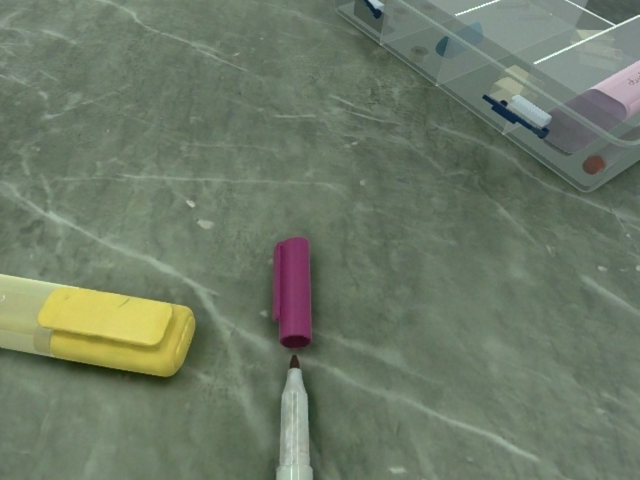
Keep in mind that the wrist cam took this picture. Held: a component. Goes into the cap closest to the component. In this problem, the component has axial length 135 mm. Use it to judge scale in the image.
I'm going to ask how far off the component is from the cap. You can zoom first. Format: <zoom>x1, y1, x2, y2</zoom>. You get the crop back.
<zoom>220, 290, 360, 430</zoom>
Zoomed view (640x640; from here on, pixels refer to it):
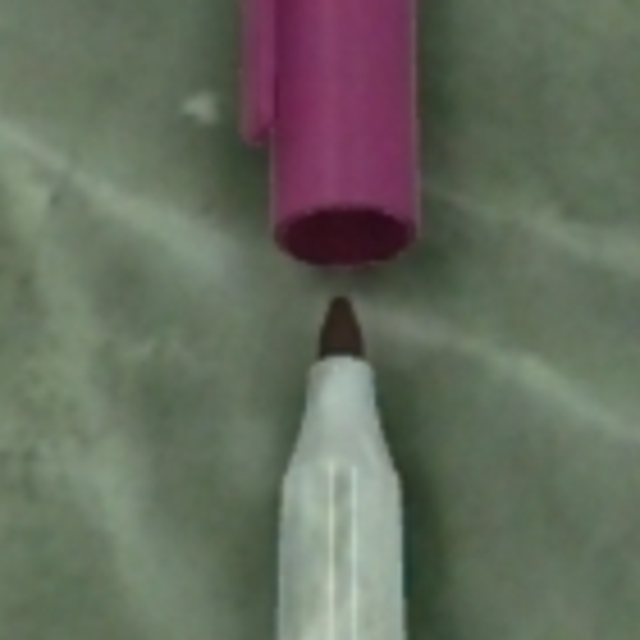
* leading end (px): (340, 297)
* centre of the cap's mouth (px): (345, 237)
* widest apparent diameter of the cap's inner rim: 126 px
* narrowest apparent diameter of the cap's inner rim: 56 px
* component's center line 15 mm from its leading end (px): (340, 501)
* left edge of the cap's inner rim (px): (281, 238)
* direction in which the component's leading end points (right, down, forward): [-0.03, -0.76, 0.65]
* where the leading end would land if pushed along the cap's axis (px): (339, 227)
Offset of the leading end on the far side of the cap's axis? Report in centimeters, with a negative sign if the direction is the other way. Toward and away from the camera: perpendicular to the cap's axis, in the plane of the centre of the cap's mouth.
-0.16
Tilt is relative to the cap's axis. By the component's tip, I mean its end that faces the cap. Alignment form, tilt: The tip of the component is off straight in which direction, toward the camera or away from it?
The tip is off straight by 3° away from the camera.
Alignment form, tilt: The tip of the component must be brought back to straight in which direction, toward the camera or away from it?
The tip must be brought back 3° toward the camera.
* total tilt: 3°
